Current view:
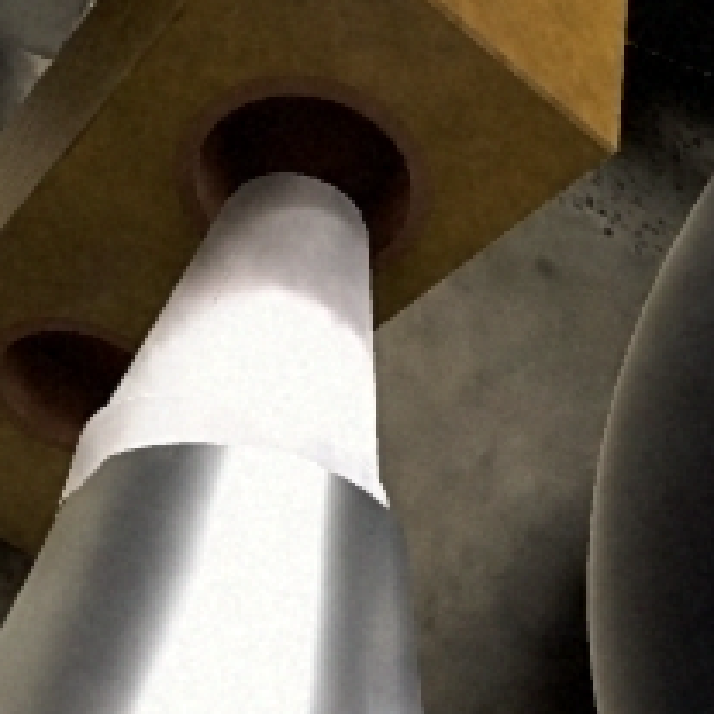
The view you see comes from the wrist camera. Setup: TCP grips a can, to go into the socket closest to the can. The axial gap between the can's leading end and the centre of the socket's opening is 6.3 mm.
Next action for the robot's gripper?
Swing the can's back end 6.7° nearer to the camera, pivoting on its leading end. Move the can 2 mm further from the camera. Then slide it straight in.
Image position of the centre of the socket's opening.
(302, 189)
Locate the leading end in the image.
(297, 213)
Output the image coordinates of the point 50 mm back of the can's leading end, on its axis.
(217, 575)
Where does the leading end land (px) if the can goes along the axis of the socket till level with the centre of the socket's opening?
(304, 177)
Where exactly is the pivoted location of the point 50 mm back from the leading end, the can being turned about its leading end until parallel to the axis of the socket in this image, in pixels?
(227, 549)
